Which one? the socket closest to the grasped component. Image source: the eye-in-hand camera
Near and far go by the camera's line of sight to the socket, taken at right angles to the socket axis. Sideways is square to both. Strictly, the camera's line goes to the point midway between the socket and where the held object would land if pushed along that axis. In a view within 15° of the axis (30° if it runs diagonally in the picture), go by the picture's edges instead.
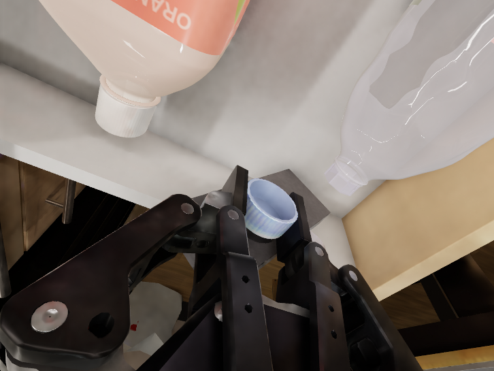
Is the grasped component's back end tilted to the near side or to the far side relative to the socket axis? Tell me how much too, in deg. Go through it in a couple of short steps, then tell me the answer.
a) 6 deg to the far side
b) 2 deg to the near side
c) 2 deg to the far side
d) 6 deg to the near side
Leading end at (259, 216)
10 mm back along its center line: (268, 204)
If it were straight, that would be at (268, 205)
The difference has a component of 1.1 px to the far side
At about 1.12 px/mm, that's 1.1 / 1.12 = 1.0 mm
Its back end leans asin(1.0 / 10) = 6° that way, so its leading end points to the near side
=> a
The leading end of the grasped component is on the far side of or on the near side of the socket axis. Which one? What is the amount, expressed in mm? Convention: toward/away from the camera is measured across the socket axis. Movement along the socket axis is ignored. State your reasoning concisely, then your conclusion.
Leading end at (259, 216), socket at (256, 219)
Gap along the axis ≈ 15.9 mm
Pushed straight in, it lands at (246, 232)
Its miss has a component of 15.6 px to the near side
Scale that way ≈ 1.12 px/mm
Offset = 15.6 / 1.12 = 13.9 mm
=> Near side, 13.9 mm
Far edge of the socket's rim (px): (266, 207)
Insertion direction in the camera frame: [-0.49, 0.68, 0.55]
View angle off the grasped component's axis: 55 deg
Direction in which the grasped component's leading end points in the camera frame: [-0.51, 0.72, 0.47]
